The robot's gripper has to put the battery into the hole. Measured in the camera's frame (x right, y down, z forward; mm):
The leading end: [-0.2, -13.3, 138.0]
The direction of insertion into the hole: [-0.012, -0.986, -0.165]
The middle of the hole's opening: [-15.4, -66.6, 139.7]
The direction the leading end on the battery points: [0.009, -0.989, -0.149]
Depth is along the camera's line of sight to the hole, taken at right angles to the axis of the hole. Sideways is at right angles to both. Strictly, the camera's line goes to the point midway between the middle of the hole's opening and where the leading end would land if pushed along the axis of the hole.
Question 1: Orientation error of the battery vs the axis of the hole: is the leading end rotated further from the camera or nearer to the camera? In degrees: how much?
further, 1°

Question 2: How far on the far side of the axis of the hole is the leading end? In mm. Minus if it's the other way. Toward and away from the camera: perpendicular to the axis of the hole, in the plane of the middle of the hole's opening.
-11

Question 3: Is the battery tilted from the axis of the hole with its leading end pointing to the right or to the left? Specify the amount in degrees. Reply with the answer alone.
right, 1°

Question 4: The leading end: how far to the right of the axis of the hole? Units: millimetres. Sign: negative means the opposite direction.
14
